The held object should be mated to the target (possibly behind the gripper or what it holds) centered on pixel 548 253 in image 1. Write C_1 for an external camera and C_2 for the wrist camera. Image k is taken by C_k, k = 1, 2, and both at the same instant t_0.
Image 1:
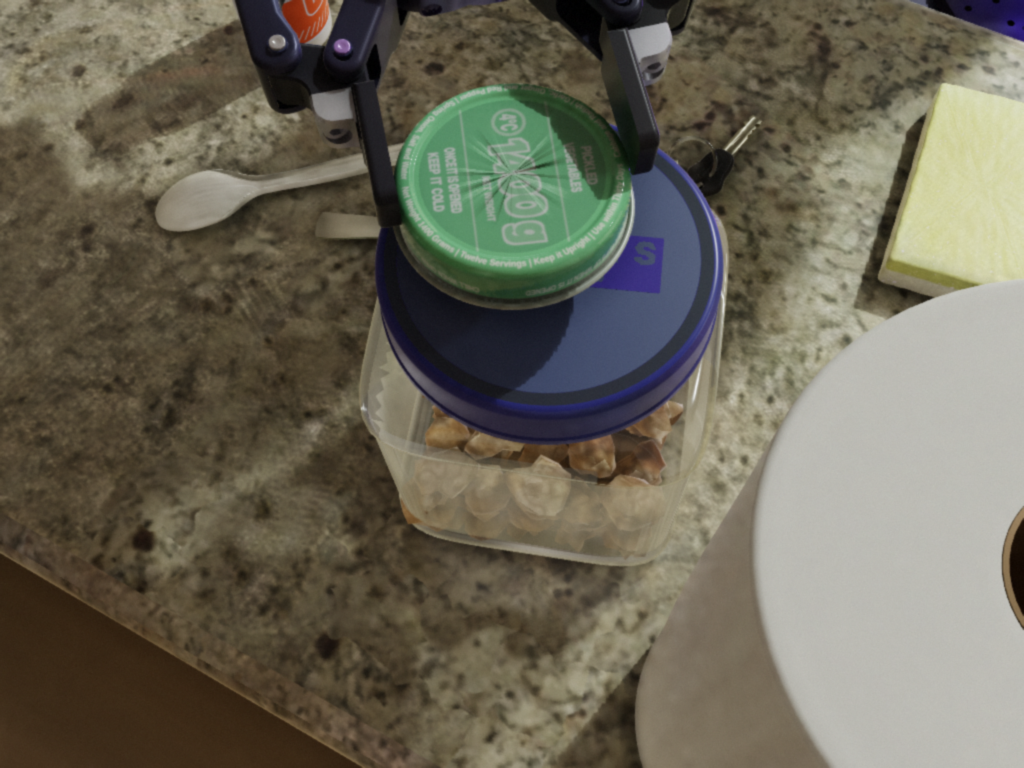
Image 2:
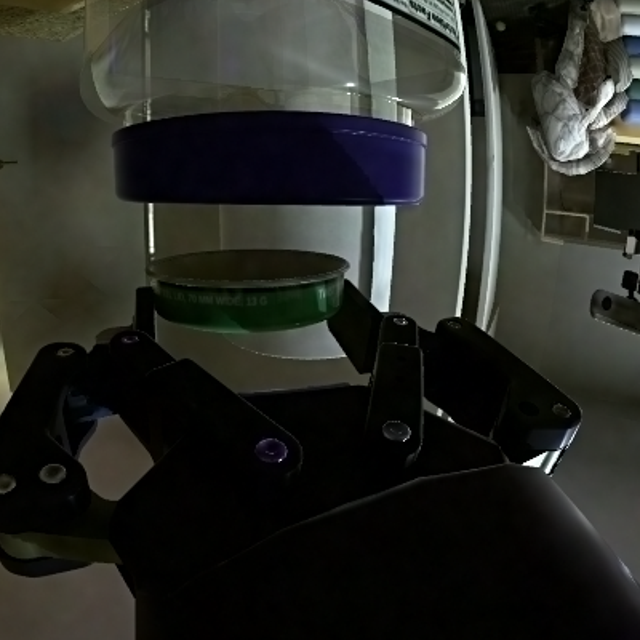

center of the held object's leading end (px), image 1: (512, 205)
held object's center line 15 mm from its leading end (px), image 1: (512, 175)
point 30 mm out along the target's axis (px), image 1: (548, 201)
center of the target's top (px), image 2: (269, 198)
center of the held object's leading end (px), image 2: (247, 261)
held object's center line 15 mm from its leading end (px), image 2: (247, 301)
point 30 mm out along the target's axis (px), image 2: (268, 276)
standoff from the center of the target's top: 2.29 cm
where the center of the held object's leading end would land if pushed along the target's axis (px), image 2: (247, 198)
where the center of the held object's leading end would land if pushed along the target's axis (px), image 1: (515, 243)

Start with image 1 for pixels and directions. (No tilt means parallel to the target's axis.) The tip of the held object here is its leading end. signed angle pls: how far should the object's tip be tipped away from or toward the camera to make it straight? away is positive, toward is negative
+2°

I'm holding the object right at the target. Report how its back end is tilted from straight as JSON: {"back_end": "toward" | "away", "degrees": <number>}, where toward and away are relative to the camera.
{"back_end": "away", "degrees": 2}

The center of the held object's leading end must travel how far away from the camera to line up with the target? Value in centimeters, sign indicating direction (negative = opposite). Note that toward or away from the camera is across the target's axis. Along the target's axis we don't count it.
-0.39

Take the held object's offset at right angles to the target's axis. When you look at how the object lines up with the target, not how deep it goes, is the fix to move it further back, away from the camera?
No

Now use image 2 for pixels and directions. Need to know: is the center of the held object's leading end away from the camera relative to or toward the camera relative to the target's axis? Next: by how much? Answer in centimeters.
toward, 0.80 cm

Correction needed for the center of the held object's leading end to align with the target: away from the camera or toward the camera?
away
